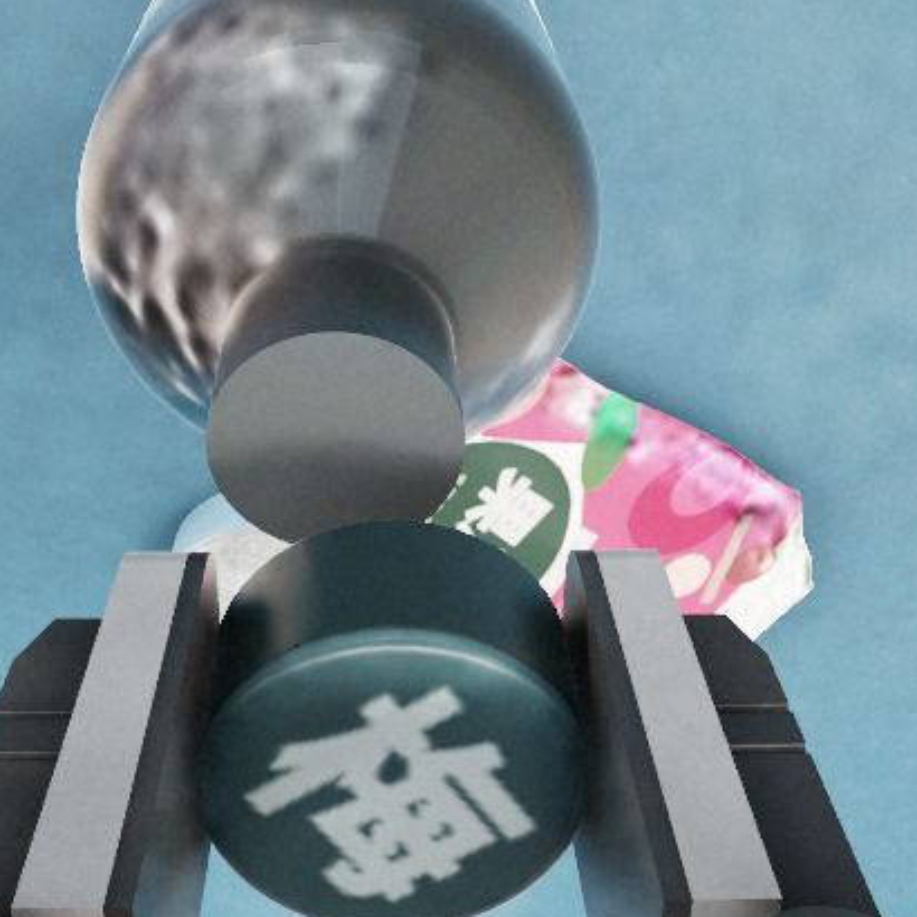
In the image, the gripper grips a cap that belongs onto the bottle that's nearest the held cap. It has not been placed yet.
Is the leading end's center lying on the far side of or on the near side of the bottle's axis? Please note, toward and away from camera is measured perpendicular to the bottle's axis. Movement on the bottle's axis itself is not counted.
far side

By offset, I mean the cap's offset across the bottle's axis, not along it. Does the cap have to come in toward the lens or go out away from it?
in

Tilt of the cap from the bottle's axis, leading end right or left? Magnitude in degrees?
0°
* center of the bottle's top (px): (335, 446)

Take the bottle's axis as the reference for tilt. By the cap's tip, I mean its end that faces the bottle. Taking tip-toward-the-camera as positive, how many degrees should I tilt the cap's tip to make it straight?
3 degrees

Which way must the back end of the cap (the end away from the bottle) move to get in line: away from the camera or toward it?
Away from the camera
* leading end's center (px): (391, 666)
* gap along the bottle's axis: 18.3 mm
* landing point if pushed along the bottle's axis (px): (387, 535)
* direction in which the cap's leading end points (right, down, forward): [-0.02, -0.44, 0.90]

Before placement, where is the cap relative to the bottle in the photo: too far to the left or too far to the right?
It's too far to the right.

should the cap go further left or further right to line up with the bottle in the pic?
further left
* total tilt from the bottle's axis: 3°
